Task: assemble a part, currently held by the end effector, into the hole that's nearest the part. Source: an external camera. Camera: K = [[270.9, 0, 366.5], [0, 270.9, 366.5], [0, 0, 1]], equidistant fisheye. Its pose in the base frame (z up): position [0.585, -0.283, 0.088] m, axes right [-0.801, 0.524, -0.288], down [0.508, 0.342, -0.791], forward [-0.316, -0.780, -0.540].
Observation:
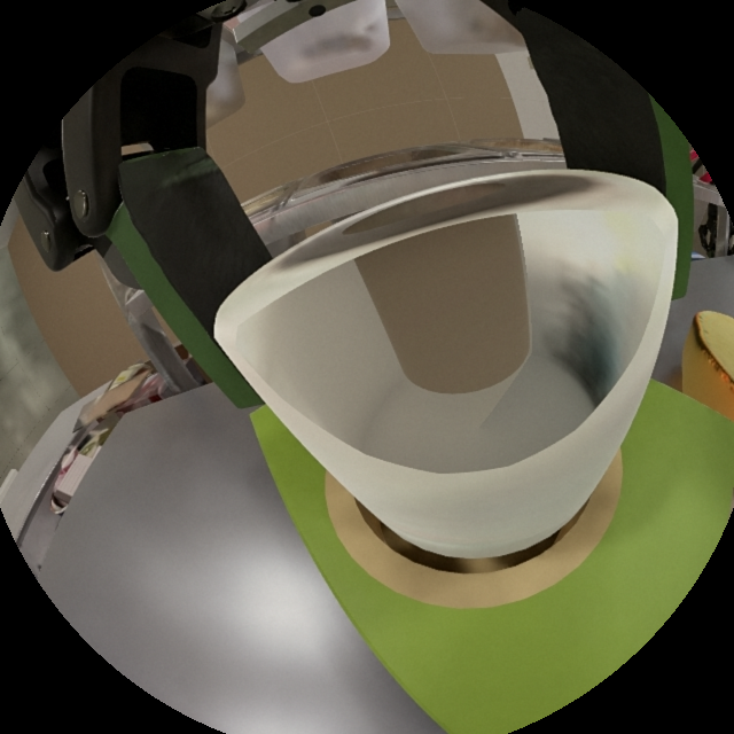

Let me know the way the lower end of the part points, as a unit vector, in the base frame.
[-0.11, 0.02, -0.99]
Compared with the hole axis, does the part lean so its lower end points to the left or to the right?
Right
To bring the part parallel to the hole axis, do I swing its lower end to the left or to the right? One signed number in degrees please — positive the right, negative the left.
-5
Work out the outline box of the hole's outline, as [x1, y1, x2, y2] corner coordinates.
[350, 364, 597, 574]
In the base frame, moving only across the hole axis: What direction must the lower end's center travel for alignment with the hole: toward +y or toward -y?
-y
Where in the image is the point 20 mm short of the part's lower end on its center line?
(466, 359)
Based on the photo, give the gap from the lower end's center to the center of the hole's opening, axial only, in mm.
6.2 mm
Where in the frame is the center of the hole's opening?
(474, 442)
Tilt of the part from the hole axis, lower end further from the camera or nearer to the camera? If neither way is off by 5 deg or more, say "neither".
neither
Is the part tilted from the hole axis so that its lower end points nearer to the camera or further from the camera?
Further
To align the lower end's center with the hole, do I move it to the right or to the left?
Left
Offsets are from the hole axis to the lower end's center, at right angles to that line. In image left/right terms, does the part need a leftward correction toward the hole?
Yes
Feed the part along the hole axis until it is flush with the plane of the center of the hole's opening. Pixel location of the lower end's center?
(478, 444)
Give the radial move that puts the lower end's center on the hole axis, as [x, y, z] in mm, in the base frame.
[0.4, -1.2, 0.0]
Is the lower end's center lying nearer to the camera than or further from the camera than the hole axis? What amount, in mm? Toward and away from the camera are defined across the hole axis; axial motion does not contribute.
Nearer, 0.5 mm
